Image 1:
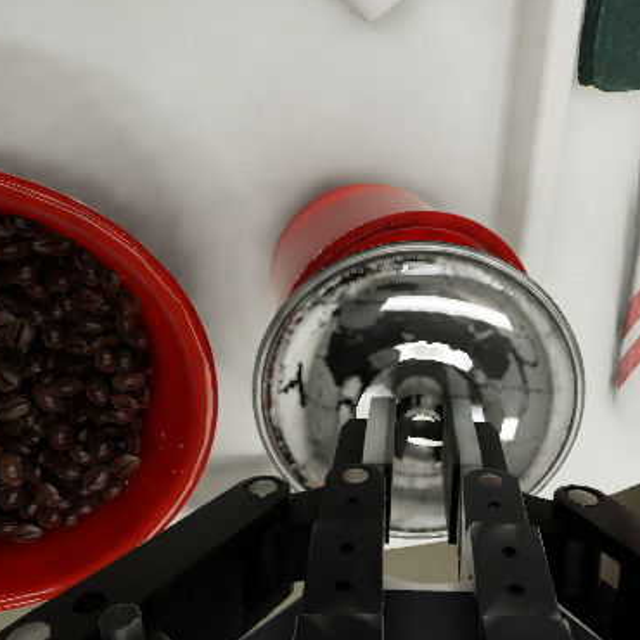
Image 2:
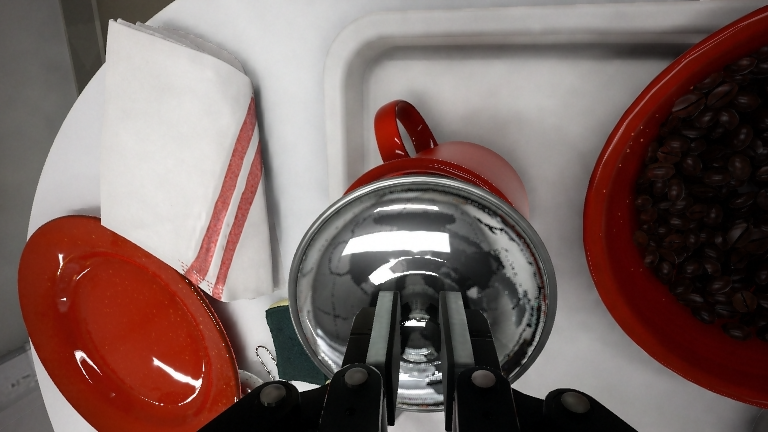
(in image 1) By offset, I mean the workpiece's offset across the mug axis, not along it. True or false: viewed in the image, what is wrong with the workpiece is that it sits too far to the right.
False

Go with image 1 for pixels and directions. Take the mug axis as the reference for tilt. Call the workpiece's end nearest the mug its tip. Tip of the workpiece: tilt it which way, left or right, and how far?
16° to the left

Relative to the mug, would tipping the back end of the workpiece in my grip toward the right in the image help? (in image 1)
Yes

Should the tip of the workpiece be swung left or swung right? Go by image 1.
It should be swung left.
